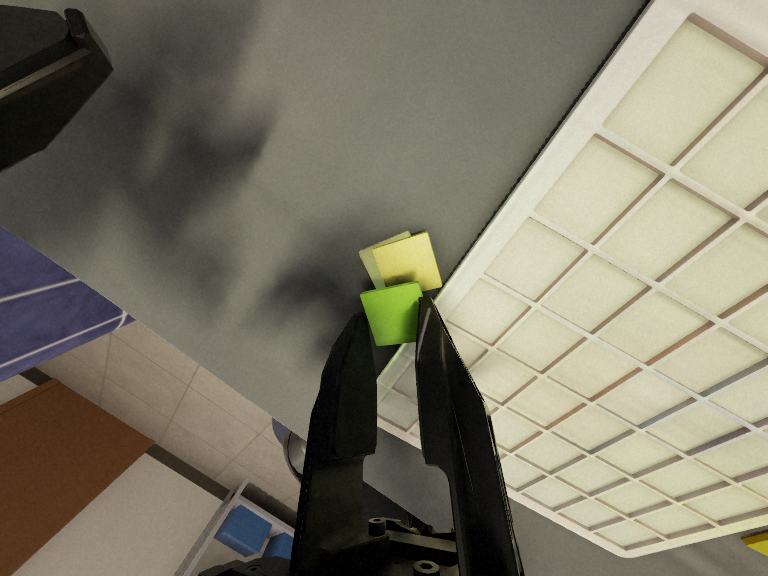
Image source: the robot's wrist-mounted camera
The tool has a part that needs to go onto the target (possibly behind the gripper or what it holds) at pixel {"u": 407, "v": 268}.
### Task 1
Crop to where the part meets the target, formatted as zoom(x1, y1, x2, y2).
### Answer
zoom(300, 180, 500, 380)
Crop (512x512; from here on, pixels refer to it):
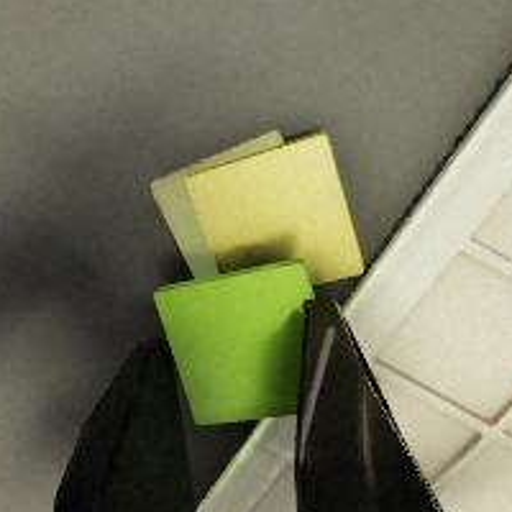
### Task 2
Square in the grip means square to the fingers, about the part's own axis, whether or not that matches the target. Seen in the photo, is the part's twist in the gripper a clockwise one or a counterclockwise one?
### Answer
It's a clockwise twist.
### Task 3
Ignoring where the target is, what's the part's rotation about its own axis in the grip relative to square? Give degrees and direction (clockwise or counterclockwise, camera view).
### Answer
1.7° clockwise
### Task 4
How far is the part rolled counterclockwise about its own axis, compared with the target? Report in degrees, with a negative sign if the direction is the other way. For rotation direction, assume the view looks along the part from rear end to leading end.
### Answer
-1.8
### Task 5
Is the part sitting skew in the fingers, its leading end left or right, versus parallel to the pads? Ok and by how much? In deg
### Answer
Can't tell exactly from this view: somewhere between 4.0° left and 30.0° right. I'd look again from closer, or from another side.
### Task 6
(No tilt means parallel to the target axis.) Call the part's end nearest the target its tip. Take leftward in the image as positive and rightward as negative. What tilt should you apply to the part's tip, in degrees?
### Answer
5.3°
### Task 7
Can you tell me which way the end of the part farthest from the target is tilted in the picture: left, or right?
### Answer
Left
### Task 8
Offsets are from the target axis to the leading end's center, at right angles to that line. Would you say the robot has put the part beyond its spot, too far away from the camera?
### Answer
Yes
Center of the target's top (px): (274, 226)
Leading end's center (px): (248, 343)
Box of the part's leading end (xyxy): [158, 256, 341, 417]
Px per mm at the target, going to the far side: 5.2
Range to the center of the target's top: 10.6 cm
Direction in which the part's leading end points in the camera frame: [0.27, -0.31, 0.91]
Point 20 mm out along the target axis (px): (259, 269)
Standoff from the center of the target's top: 13.1 mm
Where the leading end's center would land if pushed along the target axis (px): (258, 309)
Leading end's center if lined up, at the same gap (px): (265, 252)
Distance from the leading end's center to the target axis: 17.5 mm
